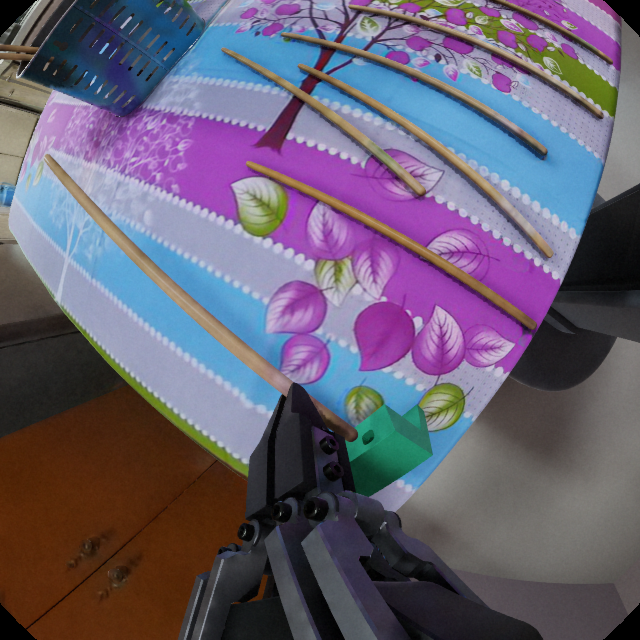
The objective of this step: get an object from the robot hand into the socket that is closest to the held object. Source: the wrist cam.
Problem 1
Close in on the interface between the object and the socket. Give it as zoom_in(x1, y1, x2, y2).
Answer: zoom_in(290, 380, 390, 480)
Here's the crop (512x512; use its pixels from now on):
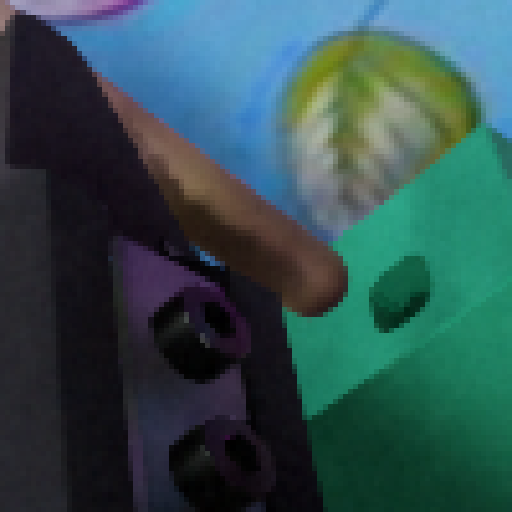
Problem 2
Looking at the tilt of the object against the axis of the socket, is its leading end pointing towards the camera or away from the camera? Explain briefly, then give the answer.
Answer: Leading end at [336, 297]
10 mm back along its center line: [256, 240]
If it were straight, that would be at [260, 252]
The difference has a component of 12.2 px away from the camera
At about 6.38 px/mm, that's 12.2 / 6.38 = 1.9 mm
Its rear end leans asin(1.9 / 10) = 11° that way, so its leading end points towards the camera
So: towards
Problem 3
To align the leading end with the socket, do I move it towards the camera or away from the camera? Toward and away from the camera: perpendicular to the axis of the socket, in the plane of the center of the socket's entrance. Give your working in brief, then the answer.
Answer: Leading end at [336, 297], socket at [400, 293]
Gap along the axis ≈ 8.3 mm
Pushed straight in, it lands at [393, 330]
Its miss has a component of 14.6 px towards the camera
Scale that way ≈ 6.7 px/mm
Offset = 14.6 / 6.7 = 2.2 mm
So: away
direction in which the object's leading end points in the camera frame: [0.75, 0.64, 0.13]
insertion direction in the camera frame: [0.73, 0.60, 0.33]
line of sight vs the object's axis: 63°
